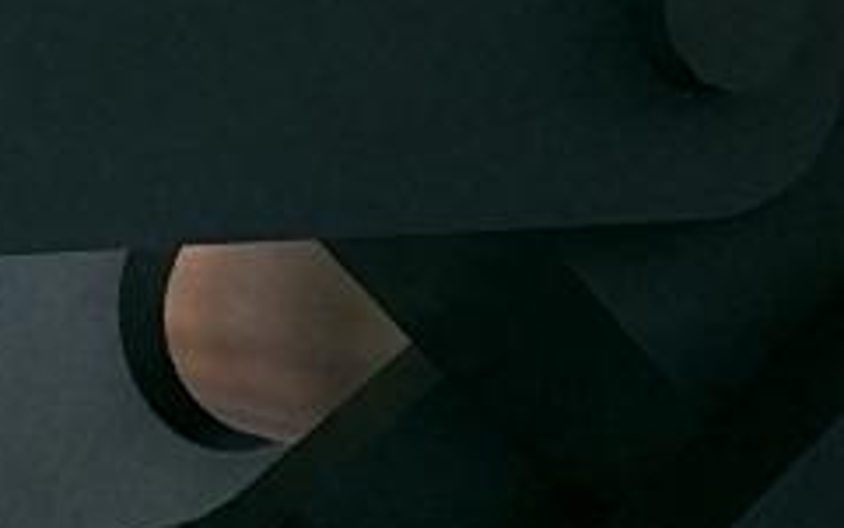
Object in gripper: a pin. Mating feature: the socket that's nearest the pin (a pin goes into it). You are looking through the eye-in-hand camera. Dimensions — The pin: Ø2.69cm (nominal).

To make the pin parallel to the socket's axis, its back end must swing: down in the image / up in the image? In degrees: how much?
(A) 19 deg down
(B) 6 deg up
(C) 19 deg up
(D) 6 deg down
B
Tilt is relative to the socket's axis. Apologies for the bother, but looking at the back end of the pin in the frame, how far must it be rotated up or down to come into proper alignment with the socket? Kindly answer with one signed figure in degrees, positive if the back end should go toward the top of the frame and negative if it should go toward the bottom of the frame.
+6°
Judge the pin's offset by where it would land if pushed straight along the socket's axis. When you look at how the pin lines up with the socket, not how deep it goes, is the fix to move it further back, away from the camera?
No
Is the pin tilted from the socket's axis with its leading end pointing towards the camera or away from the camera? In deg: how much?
away, 12 deg
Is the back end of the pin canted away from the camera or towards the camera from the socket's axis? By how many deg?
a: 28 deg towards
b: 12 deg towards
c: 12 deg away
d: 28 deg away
b
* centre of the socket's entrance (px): (230, 315)
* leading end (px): (268, 312)
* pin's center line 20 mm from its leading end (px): (361, 322)
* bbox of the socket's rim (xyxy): [118, 180, 334, 452]
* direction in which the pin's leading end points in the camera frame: [-0.33, 0.03, 0.94]
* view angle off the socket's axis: 38 deg
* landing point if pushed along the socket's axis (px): (242, 314)
